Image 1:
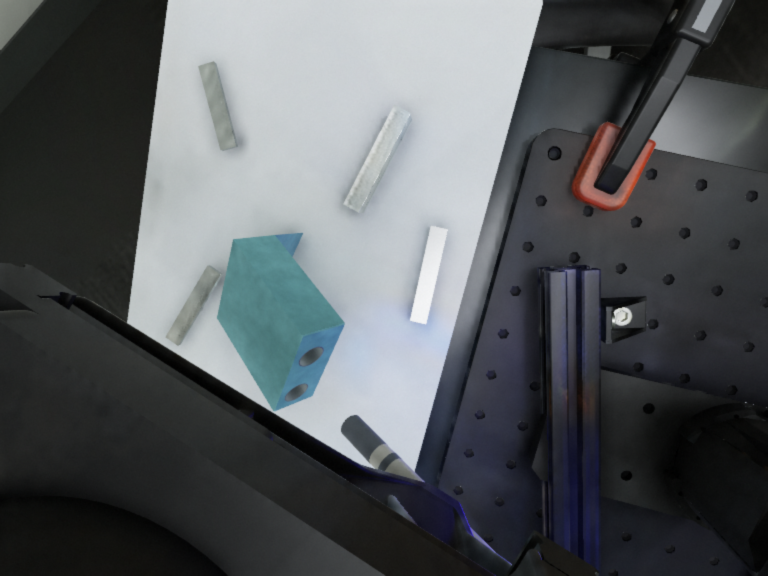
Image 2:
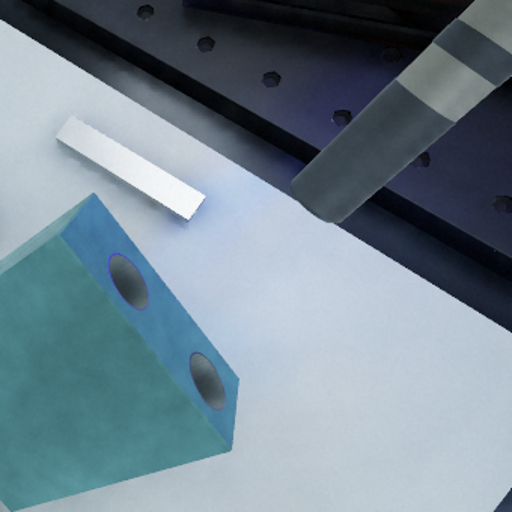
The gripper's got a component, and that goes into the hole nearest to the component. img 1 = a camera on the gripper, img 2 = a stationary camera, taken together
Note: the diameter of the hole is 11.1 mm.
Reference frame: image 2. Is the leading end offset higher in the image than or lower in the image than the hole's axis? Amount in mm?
3.5 mm lower

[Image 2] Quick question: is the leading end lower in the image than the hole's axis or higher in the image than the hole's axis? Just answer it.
lower

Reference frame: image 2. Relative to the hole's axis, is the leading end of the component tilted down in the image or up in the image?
down

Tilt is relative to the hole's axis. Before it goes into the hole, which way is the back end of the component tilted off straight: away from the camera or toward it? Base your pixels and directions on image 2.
The back end is tilted 8.2° toward the camera.

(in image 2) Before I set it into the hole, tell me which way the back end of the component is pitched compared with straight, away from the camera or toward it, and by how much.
Toward the camera by 8.2°
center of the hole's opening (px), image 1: (311, 356)
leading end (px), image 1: (349, 423)
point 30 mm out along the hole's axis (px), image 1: (351, 412)
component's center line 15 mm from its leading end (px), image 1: (373, 448)
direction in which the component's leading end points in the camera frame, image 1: [-0.64, -0.41, 0.65]
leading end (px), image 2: (312, 204)
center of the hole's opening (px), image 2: (129, 281)
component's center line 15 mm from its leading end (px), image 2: (403, 120)
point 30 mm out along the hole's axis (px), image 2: (283, 194)
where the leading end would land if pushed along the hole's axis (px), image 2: (137, 297)
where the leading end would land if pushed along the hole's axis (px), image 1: (306, 362)

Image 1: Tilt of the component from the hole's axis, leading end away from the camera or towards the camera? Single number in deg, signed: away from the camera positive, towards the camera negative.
16.0
